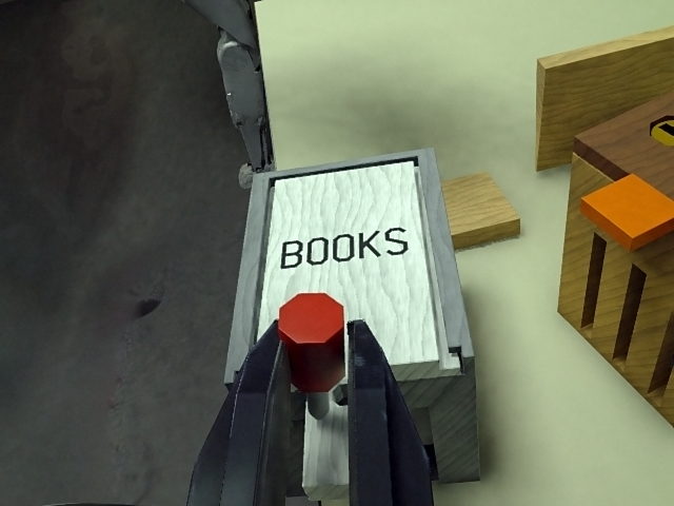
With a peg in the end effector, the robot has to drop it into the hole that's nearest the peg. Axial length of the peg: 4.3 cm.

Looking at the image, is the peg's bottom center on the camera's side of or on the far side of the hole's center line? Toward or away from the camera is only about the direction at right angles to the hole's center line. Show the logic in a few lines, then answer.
Bottom at (319, 415), hole at (343, 392)
Gap along the axis ≈ 1.6 mm
Pushed straight in, it lands at (320, 418)
Its miss has a component of 16.3 px towards the camera
Scale that way ≈ 3.04 px/mm
Offset = 16.3 / 3.04 = 5.4 mm
So: Camera's side

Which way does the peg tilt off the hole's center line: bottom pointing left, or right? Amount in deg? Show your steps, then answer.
Bottom at (319, 415)
30 mm back along its center line: (314, 350)
If it were straight, that would be at (294, 352)
The difference has a component of 18.6 px right
At about 4.13 px/mm, that's 18.6 / 4.13 = 4.5 mm
Its tail end leans asin(4.5 / 30) = 9° that way, so its bottom points left
So: 9° left

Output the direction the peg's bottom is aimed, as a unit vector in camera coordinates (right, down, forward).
[0.02, 0.71, 0.70]
